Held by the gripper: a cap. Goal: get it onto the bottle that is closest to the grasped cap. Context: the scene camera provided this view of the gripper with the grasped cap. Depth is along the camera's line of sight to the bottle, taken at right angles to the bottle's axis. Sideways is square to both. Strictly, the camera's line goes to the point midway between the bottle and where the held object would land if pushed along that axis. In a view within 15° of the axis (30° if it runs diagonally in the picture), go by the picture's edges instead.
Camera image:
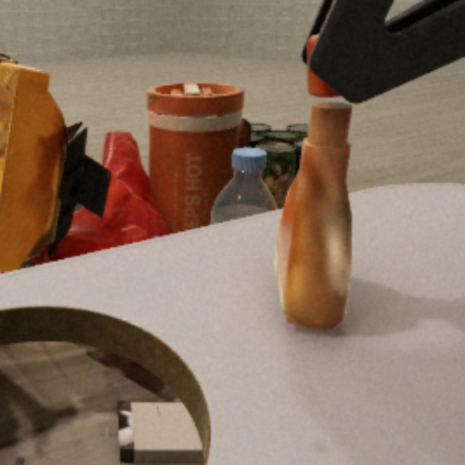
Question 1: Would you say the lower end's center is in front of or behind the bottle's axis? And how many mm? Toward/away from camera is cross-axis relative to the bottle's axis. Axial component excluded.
Can't tell exactly from this view: probably between 8.0 mm in front and 3.0 mm behind. A closer look or another angle would help.

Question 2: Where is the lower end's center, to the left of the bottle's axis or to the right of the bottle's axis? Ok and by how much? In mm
0.5 mm right

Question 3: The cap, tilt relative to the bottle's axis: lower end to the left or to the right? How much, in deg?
8° right

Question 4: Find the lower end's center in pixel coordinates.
(336, 92)

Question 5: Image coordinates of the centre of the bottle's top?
(331, 105)

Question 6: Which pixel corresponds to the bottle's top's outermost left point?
(311, 104)

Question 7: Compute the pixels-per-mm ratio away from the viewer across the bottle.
0.7

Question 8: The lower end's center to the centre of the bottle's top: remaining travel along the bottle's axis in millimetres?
3.8 mm

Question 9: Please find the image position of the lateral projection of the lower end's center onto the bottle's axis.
(334, 89)

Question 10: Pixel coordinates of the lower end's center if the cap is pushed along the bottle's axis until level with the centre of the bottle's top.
(333, 108)

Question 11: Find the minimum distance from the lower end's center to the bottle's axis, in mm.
4.5
